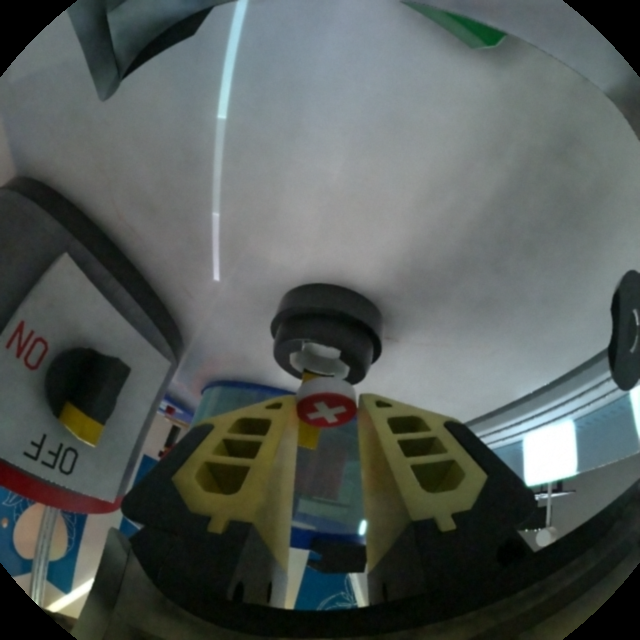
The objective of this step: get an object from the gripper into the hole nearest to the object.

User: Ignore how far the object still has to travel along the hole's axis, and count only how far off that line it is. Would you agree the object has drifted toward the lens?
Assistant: Yes

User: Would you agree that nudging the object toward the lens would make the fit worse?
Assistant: Yes

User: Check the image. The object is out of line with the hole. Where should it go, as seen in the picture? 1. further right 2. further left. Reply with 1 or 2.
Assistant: 2

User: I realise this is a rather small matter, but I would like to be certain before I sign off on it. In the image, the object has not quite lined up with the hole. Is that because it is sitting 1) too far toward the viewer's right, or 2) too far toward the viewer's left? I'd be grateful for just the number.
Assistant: 1

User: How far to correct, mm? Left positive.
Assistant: 5.7 mm

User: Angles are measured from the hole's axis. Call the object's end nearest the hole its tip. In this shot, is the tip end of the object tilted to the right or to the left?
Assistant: It's tilted to the left.

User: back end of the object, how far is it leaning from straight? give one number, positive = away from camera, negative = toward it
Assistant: -16°
